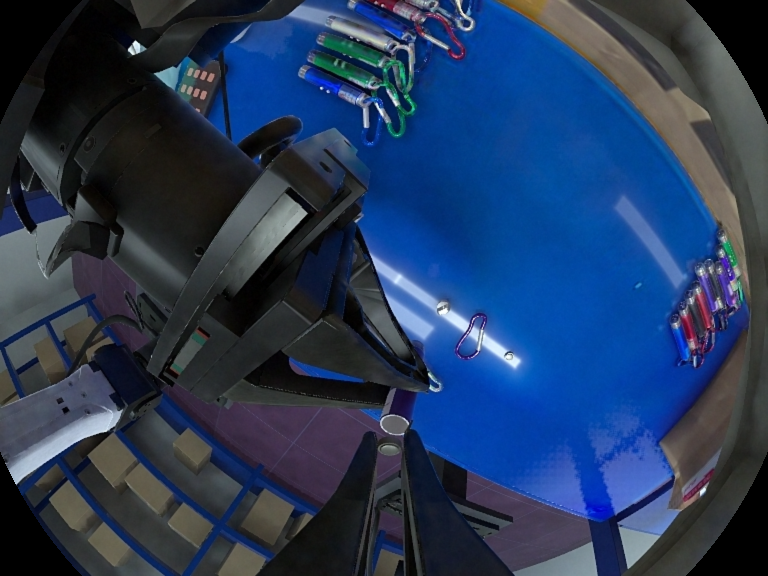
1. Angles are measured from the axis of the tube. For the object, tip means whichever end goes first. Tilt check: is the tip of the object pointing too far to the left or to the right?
left

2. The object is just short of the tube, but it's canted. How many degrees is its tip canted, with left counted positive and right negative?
+11°

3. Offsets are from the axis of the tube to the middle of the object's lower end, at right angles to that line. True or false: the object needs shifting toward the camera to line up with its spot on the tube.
False
